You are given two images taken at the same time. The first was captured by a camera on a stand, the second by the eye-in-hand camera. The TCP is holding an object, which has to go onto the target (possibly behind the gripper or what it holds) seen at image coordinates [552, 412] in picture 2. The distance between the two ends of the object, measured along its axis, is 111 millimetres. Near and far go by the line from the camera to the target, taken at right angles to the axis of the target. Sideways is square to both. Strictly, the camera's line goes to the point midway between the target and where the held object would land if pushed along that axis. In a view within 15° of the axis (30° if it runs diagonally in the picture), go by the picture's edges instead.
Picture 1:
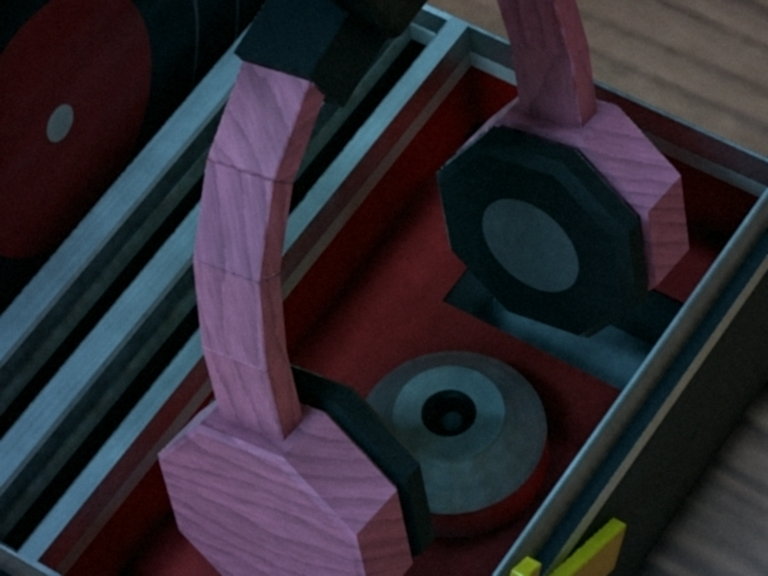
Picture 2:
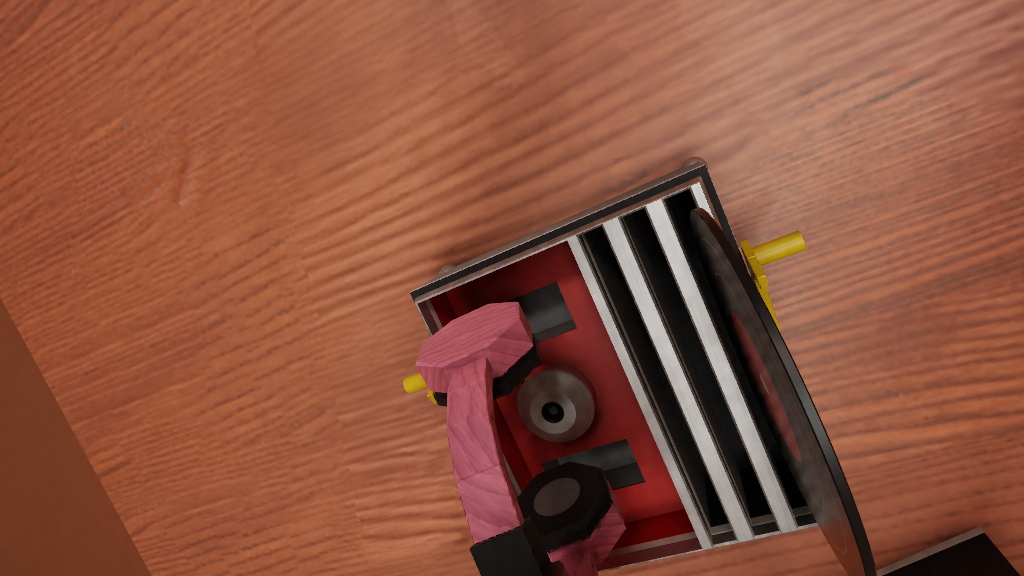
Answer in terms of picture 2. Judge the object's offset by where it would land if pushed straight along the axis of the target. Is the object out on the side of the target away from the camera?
No
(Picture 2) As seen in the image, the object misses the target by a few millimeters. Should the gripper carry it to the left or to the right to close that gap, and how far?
To the right, 12.4 mm
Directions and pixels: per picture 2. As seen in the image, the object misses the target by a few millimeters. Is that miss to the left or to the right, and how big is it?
To the left, 12.4 mm
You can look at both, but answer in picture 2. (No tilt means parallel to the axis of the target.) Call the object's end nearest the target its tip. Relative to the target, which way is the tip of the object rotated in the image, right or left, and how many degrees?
Left, 15.4 degrees
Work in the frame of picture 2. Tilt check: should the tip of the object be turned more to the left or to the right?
right
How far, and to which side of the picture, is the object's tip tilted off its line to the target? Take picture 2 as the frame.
15.4° to the left
